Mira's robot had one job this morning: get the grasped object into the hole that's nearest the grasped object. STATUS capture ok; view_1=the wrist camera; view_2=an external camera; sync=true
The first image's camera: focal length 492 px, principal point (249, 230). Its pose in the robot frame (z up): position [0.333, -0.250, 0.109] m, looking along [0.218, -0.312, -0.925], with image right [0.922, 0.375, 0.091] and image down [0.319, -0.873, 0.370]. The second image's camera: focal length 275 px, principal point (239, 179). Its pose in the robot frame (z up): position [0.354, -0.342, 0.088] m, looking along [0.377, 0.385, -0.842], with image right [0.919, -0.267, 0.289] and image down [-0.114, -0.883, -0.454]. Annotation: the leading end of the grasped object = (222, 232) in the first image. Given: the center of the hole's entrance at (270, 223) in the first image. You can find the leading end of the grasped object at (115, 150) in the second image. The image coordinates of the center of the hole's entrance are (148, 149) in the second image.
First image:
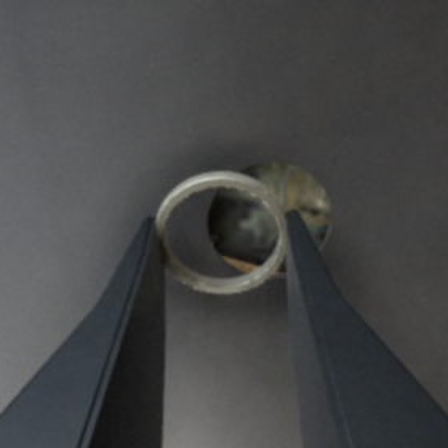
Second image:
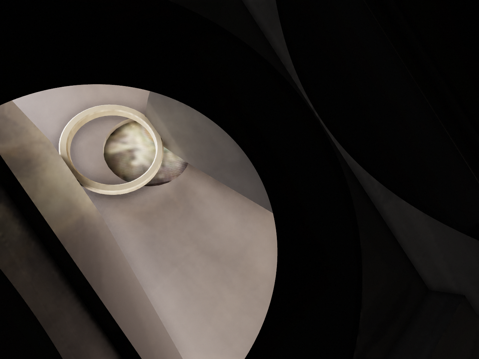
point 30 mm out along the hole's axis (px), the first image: (291, 280)
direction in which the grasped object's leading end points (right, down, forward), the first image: [-0.02, -0.50, 0.87]
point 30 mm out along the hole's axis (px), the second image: (150, 89)
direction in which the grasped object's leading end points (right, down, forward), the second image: [-0.32, 0.31, 0.90]
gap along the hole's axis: 7 mm
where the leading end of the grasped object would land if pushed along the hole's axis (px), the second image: (116, 160)
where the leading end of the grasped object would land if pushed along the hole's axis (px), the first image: (221, 222)
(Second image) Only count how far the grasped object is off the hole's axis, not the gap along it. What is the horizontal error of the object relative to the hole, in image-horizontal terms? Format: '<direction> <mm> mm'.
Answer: left 11 mm
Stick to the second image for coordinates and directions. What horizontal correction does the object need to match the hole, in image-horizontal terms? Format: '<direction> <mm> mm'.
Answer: right 11 mm
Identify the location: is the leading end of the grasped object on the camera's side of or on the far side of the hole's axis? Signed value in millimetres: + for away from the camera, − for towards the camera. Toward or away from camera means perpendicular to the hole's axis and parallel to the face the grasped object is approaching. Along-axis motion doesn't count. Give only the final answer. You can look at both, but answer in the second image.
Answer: -4
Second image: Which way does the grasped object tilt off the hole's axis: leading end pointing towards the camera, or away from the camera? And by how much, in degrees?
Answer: 9 degrees away
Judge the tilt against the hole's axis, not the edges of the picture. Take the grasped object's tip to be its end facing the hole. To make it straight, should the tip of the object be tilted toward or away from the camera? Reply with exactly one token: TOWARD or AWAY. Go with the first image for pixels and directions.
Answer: AWAY
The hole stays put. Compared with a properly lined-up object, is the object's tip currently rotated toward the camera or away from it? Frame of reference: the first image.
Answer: The tip is rotated 7° toward the camera.
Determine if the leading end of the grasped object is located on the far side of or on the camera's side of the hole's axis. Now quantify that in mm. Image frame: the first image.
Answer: 3 mm to the camera's side
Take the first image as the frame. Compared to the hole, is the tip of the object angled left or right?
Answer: Right.
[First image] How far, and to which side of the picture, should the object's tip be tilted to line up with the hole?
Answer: 6° to the left
